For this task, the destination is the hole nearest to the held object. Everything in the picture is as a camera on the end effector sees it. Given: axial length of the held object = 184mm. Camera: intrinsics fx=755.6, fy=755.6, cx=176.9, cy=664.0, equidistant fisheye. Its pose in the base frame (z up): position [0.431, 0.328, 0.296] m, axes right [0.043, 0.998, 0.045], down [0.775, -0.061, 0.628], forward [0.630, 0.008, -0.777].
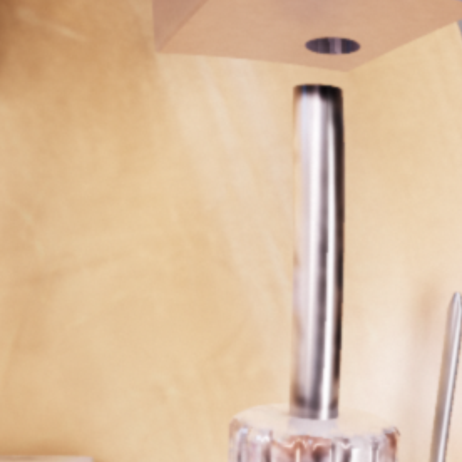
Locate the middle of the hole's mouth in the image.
[332, 46]
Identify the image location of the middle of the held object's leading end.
[317, 89]
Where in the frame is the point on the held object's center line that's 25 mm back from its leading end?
[318, 232]
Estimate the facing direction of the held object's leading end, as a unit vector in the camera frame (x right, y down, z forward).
[-0.02, -0.87, -0.50]
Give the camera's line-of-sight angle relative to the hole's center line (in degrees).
69.8
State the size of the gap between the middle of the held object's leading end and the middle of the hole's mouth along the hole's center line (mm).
9
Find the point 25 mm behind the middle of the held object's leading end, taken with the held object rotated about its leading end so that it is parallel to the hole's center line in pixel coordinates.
[325, 232]
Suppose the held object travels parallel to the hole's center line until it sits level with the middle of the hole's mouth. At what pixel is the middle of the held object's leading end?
[314, 41]
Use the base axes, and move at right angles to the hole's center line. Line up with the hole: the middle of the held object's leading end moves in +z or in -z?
-z
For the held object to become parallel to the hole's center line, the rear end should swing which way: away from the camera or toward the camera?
Toward
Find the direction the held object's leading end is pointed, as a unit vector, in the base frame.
[-0.99, 0.03, -0.16]
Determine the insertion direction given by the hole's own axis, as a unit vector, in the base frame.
[-0.98, 0.00, -0.22]
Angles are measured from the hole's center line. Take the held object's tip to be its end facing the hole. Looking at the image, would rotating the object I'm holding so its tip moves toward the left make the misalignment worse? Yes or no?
No
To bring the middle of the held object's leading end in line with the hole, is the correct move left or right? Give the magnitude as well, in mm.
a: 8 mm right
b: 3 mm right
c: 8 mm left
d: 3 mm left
b
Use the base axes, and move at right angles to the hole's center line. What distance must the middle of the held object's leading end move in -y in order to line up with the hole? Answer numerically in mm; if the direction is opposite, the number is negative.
-3
